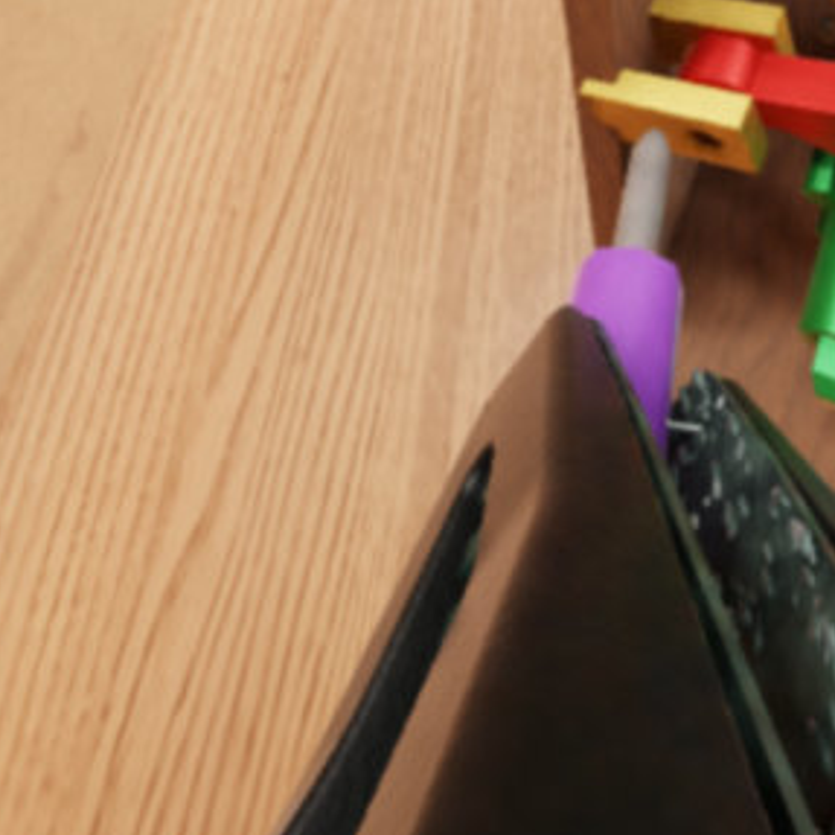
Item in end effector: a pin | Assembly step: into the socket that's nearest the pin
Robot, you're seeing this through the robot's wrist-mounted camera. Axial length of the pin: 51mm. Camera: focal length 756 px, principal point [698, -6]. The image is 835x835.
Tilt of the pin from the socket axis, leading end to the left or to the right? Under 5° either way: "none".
Left
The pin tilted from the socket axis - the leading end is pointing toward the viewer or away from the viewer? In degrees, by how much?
24° away
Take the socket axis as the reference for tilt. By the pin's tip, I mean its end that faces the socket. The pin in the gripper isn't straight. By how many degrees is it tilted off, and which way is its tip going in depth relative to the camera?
24°, tip away from the camera
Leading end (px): [655, 134]
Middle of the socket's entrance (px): [703, 142]
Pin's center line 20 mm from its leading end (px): [635, 245]
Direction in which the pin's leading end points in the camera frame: [0.08, -0.58, 0.81]
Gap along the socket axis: 2.7 mm
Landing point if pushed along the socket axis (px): [661, 119]
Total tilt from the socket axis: 26°
